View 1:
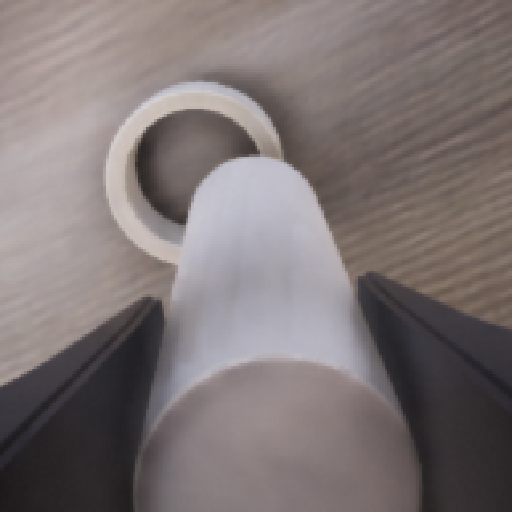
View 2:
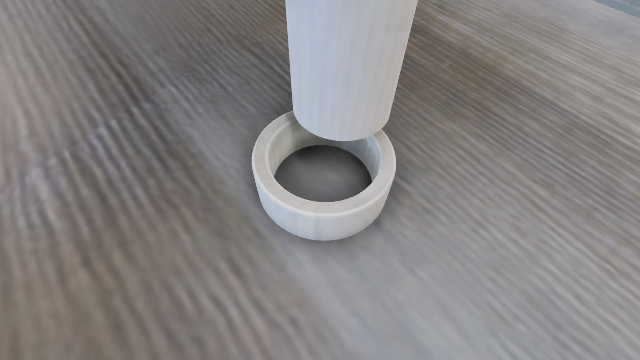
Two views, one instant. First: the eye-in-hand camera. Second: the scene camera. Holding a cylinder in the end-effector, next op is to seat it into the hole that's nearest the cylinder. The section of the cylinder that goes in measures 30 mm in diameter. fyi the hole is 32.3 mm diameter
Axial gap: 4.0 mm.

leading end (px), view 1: x=254, y=220
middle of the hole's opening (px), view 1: x=194, y=178
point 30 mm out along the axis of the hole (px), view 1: x=181, y=217
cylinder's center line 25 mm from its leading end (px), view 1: x=257, y=260
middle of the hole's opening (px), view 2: x=323, y=152
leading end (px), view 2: x=341, y=106
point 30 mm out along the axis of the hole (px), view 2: x=327, y=61
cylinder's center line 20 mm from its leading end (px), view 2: x=346, y=45
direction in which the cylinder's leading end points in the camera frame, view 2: [-0.02, 0.60, 0.80]
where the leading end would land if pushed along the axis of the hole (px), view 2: x=340, y=116
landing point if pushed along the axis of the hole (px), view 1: x=254, y=215
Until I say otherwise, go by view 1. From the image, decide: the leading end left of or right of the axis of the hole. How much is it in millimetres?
15 mm right
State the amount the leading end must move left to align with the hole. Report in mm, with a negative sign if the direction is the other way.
+15
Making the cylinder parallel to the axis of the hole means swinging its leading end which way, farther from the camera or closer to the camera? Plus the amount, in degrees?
0°
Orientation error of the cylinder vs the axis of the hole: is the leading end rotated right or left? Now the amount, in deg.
2° left
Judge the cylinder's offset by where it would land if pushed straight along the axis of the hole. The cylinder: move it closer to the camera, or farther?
Closer
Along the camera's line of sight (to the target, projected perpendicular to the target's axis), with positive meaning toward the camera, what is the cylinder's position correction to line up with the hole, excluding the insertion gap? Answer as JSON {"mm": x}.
{"mm": 6}
